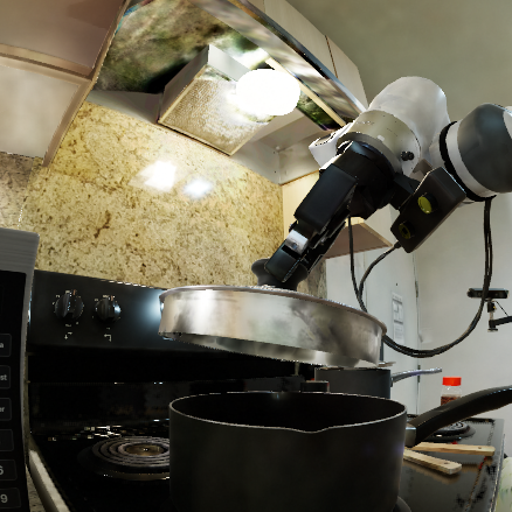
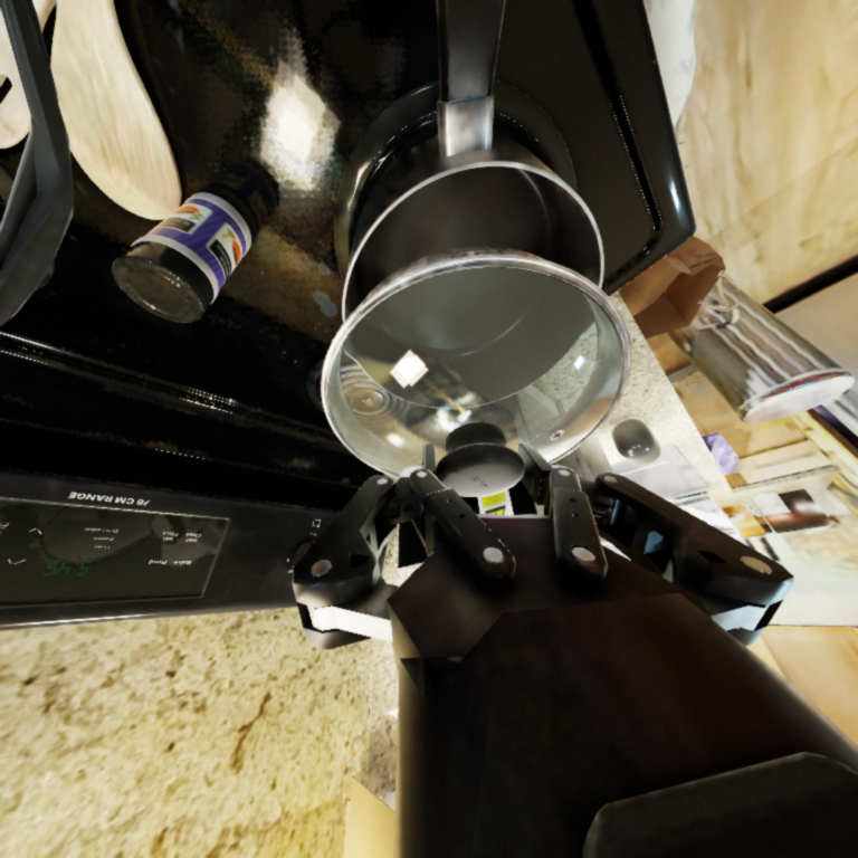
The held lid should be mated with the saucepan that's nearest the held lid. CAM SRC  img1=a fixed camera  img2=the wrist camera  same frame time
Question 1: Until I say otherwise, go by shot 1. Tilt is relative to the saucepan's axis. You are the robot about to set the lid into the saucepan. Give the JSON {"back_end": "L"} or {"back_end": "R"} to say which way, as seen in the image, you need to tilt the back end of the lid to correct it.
{"back_end": "L"}

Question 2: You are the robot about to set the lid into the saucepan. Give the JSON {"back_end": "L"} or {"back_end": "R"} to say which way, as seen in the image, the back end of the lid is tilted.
{"back_end": "R"}

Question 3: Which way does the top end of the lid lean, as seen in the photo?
Right

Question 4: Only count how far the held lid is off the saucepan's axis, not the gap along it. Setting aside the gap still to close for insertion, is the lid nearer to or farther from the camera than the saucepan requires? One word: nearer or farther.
farther

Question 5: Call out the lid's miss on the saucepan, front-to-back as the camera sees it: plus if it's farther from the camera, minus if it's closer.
+6.9 mm

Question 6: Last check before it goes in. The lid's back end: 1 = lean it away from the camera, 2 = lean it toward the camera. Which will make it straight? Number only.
2

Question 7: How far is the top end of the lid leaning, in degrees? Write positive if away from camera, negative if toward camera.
+3°

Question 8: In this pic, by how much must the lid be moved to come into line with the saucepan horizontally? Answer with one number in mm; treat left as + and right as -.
-20.0 mm

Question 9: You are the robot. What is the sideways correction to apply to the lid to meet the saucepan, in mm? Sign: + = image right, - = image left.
+20.0 mm
